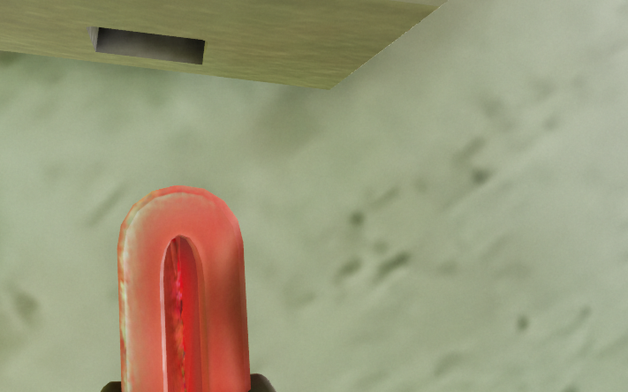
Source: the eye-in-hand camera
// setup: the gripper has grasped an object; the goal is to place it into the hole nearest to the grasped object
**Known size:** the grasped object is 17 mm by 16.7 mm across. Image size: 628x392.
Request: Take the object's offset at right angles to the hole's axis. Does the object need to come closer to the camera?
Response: No.
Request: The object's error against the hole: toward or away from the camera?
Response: Toward
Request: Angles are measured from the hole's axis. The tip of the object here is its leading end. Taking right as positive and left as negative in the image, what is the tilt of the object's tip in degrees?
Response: -9°
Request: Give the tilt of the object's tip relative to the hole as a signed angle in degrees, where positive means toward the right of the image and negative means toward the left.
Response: -9°
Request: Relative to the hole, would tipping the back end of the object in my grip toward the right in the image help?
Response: No
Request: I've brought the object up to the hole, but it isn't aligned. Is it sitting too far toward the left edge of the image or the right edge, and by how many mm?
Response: The right edge, 7 mm
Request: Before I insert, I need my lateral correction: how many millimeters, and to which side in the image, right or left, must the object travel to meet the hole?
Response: 7 mm, left
